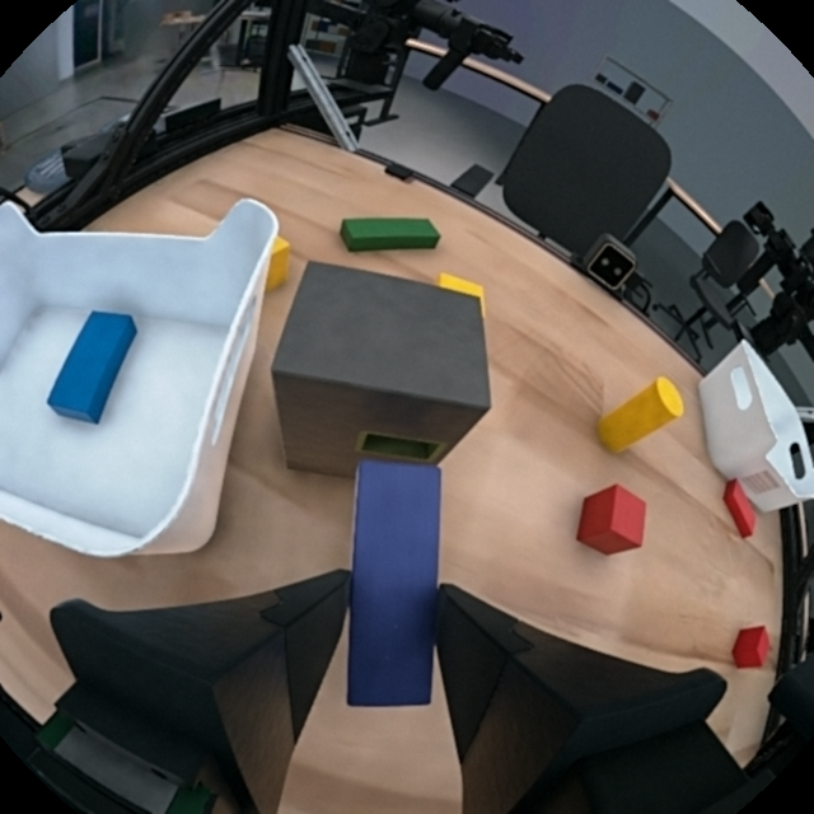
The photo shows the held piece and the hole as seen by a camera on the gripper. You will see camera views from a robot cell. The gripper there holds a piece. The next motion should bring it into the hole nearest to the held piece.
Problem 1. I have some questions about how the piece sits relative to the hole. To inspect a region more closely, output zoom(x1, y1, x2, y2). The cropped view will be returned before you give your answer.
zoom(180, 300, 680, 800)
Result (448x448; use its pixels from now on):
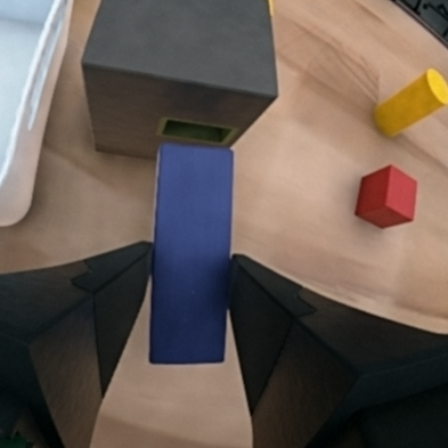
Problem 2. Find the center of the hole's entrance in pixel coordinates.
(196, 132)
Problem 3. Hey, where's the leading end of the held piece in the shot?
(194, 149)
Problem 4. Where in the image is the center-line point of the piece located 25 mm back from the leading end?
(191, 220)
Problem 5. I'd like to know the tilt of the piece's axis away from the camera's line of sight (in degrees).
78.2
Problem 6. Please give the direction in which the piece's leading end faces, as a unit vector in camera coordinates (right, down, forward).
[0.05, -0.93, 0.37]
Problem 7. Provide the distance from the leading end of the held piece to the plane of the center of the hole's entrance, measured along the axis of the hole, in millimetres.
12
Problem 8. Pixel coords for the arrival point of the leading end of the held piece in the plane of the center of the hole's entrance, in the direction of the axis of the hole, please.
(196, 119)
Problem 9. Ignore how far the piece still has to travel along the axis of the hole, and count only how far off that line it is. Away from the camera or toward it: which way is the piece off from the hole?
toward
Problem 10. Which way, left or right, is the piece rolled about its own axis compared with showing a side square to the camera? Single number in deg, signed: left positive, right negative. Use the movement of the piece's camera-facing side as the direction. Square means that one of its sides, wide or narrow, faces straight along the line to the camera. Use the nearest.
-9.2
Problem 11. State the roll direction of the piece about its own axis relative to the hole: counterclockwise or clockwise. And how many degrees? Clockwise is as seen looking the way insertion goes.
2.5 degrees counterclockwise
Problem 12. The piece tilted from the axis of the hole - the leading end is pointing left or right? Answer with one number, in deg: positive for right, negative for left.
-0.6
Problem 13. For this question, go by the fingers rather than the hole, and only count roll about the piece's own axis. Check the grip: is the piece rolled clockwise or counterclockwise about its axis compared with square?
clockwise
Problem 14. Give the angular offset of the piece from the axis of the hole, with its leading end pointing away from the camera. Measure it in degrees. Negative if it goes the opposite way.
-8.3
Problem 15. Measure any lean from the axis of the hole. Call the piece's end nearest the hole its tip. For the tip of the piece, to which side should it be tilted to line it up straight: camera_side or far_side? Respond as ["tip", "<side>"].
["tip", "far_side"]
